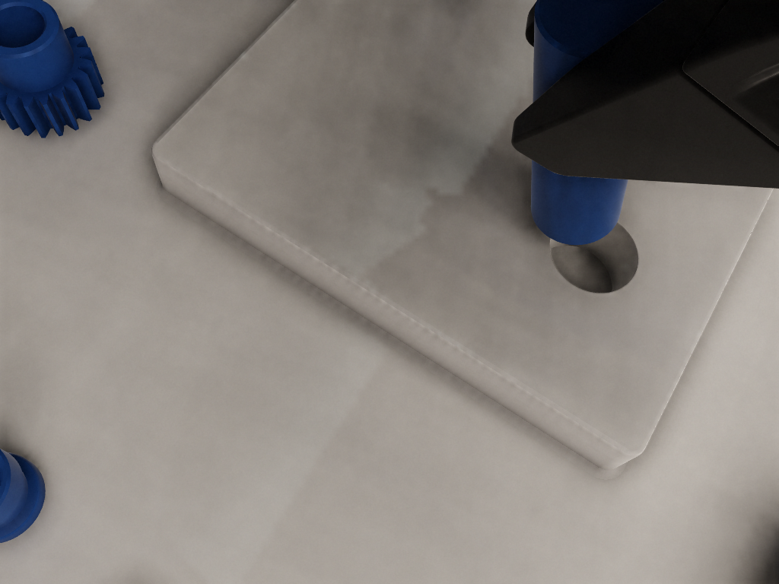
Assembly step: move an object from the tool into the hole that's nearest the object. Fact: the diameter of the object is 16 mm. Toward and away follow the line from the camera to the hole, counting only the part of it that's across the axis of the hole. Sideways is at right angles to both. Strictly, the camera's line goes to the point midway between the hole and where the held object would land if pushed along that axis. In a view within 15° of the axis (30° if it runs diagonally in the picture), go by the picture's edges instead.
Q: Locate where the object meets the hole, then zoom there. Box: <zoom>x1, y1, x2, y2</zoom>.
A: <zoom>389, 0, 779, 390</zoom>
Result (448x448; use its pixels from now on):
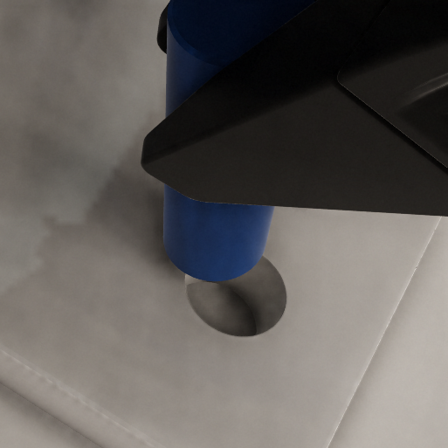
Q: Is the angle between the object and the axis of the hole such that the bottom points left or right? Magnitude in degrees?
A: 12° right
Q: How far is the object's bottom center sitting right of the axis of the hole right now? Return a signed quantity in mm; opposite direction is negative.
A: -7.4
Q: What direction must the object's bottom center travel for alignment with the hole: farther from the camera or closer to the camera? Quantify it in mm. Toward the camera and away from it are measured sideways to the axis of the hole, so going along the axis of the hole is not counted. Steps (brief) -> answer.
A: Bottom at (214, 238), hole at (235, 288)
Gap along the axis ≈ 6.3 mm
Pushed straight in, it lands at (202, 257)
Its miss has a component of 8.5 px farther from the camera
Scale that way ≈ 5.13 px/mm
Offset = 8.5 / 5.13 = 1.7 mm
Answer: 1.7 mm closer
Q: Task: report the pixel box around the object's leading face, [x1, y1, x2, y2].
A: [163, 195, 266, 282]
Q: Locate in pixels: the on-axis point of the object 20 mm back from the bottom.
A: (223, 164)
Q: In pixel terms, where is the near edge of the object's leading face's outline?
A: (189, 277)
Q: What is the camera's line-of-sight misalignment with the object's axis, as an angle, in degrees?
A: 31
